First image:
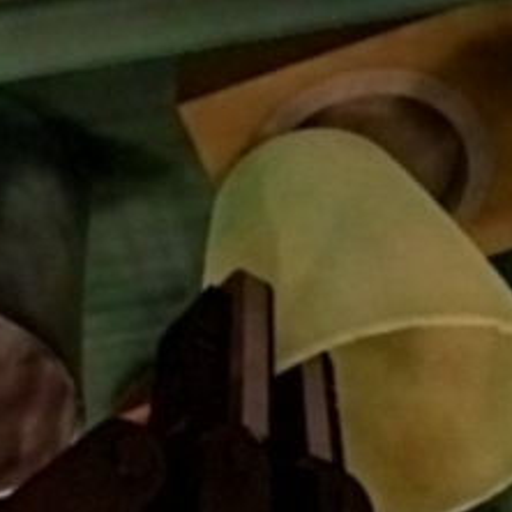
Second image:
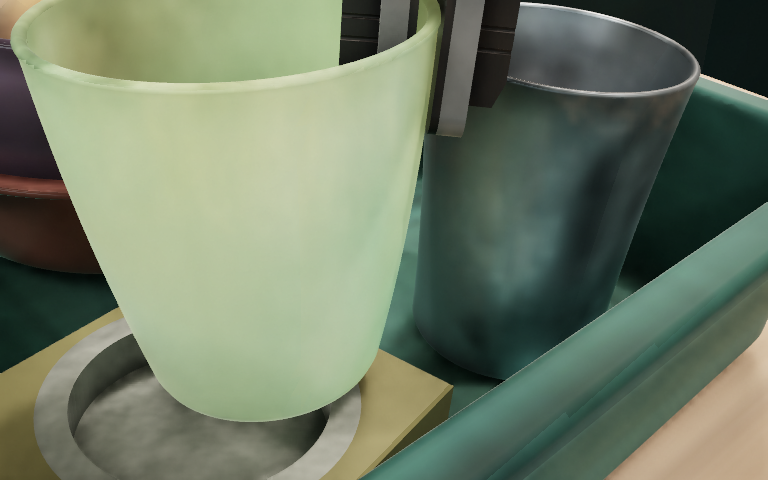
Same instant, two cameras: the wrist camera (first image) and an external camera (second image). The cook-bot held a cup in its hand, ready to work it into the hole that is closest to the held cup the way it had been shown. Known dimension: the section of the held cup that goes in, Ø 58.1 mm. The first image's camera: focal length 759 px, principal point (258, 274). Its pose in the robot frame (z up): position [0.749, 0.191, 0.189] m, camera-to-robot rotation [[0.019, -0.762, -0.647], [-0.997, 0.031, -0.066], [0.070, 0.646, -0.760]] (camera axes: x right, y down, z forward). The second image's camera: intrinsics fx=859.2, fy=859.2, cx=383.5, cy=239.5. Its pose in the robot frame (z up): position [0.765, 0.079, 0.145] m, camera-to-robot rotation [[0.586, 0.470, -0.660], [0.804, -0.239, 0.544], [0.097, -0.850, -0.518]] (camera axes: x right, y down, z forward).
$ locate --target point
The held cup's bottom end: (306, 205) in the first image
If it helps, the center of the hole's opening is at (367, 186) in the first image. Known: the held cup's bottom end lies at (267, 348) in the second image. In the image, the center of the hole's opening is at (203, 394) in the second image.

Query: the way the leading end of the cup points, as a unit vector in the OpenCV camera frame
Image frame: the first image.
[-0.16, -0.68, 0.71]
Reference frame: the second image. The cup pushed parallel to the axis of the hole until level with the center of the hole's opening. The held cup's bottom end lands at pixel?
(267, 363)
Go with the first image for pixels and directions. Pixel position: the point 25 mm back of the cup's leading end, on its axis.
(325, 264)
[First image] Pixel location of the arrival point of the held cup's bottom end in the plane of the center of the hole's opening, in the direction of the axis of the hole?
(304, 195)
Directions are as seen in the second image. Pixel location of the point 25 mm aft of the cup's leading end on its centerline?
(258, 261)
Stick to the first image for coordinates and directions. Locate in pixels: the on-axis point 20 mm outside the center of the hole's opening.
(380, 228)
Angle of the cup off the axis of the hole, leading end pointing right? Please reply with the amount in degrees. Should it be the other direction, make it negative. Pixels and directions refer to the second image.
6
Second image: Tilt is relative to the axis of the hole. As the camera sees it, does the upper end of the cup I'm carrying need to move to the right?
Yes
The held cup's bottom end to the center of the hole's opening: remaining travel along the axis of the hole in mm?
5 mm
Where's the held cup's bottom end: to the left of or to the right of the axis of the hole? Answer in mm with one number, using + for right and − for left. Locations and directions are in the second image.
15
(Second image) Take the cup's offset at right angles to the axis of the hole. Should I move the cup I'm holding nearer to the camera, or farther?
I should move it nearer.
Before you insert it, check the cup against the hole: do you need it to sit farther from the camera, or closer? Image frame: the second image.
Closer
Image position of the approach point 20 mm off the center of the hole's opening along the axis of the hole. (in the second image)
(202, 325)
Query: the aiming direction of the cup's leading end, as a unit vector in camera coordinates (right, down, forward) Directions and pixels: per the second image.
[0.01, 0.85, 0.53]
